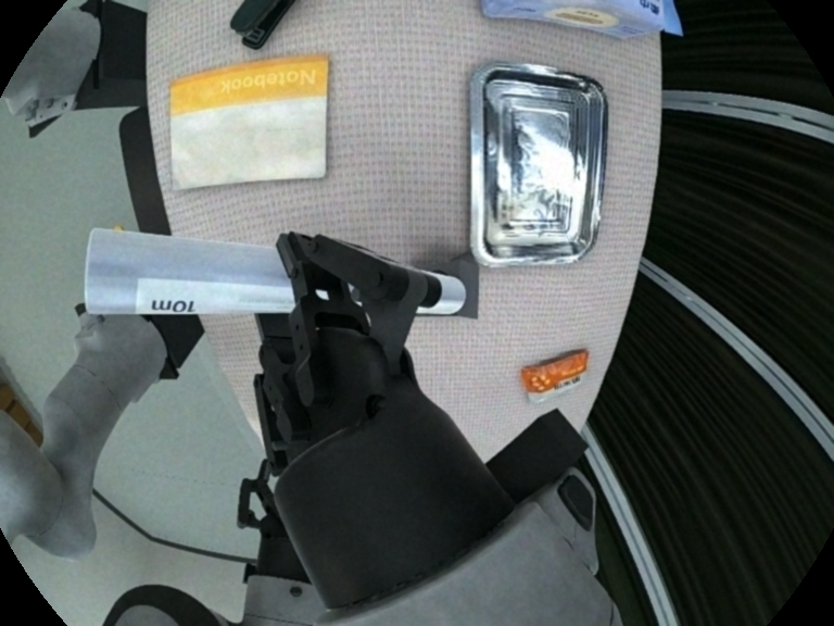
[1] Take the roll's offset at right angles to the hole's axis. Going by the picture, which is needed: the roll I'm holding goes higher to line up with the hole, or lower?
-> higher
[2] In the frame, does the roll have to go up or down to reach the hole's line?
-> It has to go up in the frame.
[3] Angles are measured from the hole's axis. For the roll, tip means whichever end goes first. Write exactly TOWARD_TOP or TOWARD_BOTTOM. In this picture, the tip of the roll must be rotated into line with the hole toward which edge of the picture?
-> TOWARD_BOTTOM
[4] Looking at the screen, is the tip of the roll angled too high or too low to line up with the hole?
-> Too high
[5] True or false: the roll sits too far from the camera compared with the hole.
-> False
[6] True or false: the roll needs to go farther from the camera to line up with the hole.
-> True
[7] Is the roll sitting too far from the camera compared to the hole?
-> No
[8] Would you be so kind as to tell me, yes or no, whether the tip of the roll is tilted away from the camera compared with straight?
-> Yes
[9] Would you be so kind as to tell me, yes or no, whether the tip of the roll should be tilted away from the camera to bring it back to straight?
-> No
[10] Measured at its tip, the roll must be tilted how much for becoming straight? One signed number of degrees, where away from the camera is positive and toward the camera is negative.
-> -8°
